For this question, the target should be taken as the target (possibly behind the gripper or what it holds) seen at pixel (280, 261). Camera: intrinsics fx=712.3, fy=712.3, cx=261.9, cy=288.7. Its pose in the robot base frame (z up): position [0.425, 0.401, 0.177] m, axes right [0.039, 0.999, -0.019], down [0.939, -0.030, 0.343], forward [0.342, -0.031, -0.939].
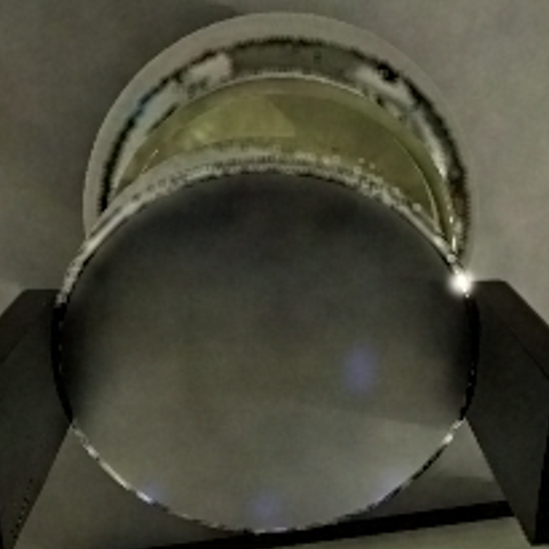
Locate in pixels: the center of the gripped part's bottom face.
[265, 329]
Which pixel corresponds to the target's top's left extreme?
[102, 259]
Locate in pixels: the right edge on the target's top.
[459, 264]
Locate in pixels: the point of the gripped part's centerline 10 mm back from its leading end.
[265, 360]
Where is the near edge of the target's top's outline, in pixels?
[283, 75]
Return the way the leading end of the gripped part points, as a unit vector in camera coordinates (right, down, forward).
[0.00, -0.42, 0.91]
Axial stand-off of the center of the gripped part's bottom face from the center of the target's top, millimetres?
10.7 mm
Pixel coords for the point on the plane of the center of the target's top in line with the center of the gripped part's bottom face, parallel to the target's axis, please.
[266, 305]
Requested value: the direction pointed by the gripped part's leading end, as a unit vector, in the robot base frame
[-0.08, -0.02, -1.00]
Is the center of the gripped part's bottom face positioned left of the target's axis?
yes
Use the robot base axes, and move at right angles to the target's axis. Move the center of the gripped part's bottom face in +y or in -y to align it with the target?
+y
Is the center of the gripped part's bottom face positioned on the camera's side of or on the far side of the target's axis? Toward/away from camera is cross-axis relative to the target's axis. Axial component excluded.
far side
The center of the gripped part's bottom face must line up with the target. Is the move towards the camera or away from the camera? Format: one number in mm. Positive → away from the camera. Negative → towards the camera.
-8.2
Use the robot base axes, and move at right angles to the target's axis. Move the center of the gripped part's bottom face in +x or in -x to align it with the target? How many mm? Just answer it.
8.0 mm -x
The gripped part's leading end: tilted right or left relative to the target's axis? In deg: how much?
1° left
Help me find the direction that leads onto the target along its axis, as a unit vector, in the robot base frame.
[0.00, 0.00, -1.00]
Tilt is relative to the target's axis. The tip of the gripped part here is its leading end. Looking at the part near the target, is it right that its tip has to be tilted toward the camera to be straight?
No
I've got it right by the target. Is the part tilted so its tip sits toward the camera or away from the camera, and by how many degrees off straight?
Tip toward the camera, 5°
